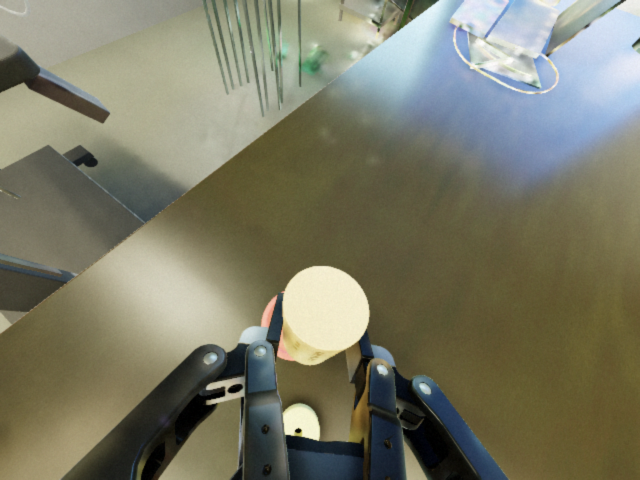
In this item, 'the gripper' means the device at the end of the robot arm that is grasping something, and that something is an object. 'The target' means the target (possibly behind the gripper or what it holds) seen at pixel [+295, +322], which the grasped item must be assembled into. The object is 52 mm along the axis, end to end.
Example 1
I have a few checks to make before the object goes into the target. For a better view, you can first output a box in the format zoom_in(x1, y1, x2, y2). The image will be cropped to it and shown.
zoom_in(250, 270, 400, 420)
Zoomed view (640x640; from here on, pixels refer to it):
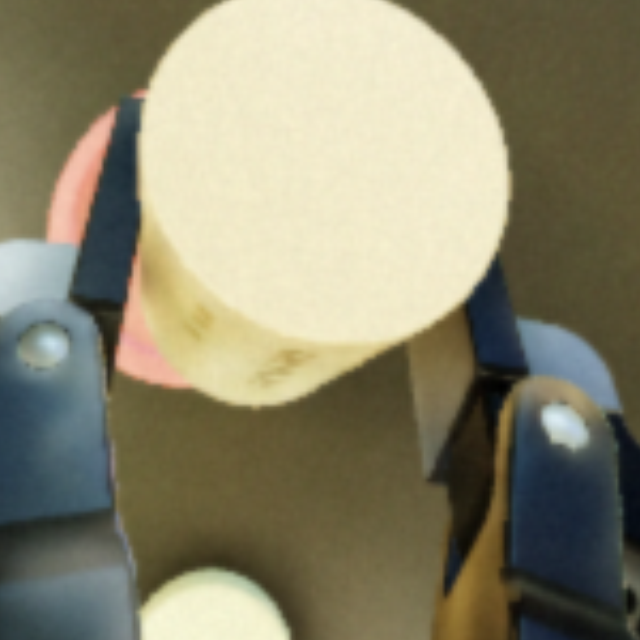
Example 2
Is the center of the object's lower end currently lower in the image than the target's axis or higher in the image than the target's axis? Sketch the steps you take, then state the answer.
Bottom at [254, 276], target at [195, 223]
Gap along the axis ≈ 21.6 mm
Pushed straight in, it lands at [247, 275]
Its miss has a component of 52.0 px toward the bottom of the picture
Scale that way ≈ 5.8 px/mm
Offset = 52.0 / 5.8 = 9.0 mm
So: lower
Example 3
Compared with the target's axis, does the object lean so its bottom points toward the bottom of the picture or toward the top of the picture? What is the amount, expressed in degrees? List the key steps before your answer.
Bottom at [254, 276]
50 mm back along its center line: [326, 146]
If it were straight, that would be at [277, 280]
The difference has a component of 135.1 px toward the top of the picture
At about 8.96 px/mm, that's 135.1 / 8.96 = 15.1 mm
Its top leans asin(15.1 / 50) = 18° that way, so its bottom points toward the bottom of the picture
So: 18 degrees down
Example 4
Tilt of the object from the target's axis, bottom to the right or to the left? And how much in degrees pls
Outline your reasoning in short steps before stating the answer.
Bottom at [254, 276]
50 mm back along its center line: [326, 146]
If it were straight, that would be at [277, 280]
The difference has a component of 51.4 px to the right
At about 8.37 px/mm, that's 51.4 / 8.37 = 6.1 mm
Its top leans asin(6.1 / 50) = 7° that way, so its bottom points to the left
So: 7 degrees left
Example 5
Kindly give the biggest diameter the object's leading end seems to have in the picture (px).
242
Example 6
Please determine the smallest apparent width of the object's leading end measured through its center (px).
225
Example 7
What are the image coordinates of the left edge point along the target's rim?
[71, 223]
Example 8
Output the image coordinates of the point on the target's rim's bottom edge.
[189, 361]
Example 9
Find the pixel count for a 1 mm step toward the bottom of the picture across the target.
5.7
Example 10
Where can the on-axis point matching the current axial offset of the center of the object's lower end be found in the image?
[195, 217]
